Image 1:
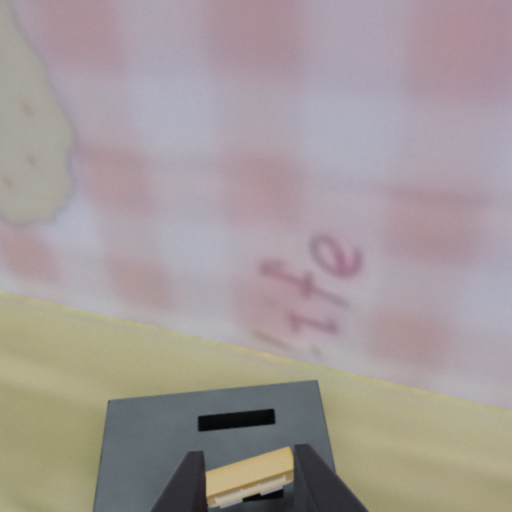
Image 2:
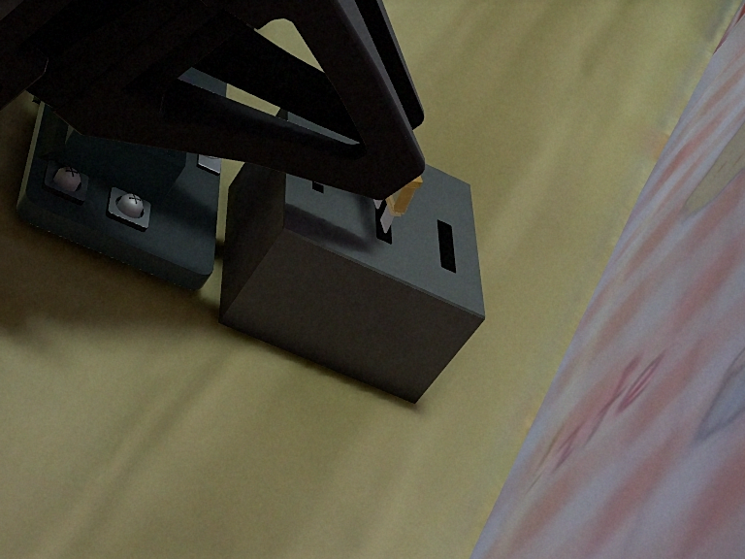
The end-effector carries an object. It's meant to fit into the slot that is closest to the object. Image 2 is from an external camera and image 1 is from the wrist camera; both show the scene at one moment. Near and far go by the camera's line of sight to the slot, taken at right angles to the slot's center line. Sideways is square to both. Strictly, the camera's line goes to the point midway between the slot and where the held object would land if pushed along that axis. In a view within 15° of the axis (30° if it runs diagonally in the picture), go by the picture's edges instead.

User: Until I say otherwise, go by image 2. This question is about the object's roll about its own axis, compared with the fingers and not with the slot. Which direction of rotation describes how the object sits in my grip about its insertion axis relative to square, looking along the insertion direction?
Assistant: Counterclockwise
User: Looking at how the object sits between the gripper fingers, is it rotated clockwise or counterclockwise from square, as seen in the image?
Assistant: Counterclockwise
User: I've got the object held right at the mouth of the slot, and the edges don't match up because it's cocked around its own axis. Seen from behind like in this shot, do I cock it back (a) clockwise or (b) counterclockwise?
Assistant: a
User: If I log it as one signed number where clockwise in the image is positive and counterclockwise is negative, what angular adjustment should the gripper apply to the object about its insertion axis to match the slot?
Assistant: 11.3°
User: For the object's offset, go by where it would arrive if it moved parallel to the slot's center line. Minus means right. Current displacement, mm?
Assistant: 1.1 mm
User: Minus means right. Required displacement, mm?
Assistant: -1.1 mm
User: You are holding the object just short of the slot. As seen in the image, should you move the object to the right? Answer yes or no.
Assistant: Yes
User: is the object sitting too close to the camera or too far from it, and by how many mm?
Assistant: too close to the camera, 2.9 mm
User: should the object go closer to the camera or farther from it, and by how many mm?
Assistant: farther from the camera, 2.9 mm
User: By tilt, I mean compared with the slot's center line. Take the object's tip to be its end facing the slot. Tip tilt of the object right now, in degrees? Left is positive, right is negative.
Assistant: -10.0°
